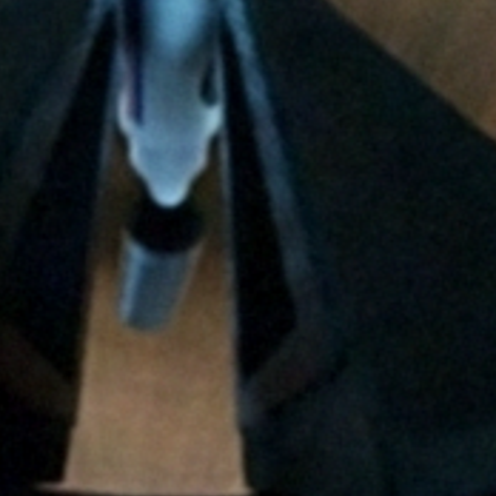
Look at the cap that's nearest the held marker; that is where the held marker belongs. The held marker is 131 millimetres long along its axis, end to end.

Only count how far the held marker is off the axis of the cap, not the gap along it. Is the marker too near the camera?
Yes
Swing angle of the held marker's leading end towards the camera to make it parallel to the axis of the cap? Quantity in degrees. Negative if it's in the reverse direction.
-0.1
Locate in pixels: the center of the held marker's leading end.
(168, 213)
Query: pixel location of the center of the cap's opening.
(165, 223)
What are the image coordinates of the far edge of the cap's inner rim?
(171, 199)
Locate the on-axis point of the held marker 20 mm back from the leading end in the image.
(168, 146)
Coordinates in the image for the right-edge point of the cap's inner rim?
(200, 229)
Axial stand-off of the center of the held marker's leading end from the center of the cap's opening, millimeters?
6 mm
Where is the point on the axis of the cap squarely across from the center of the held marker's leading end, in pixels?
(169, 207)
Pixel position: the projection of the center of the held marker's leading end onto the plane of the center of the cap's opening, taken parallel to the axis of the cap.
(164, 229)
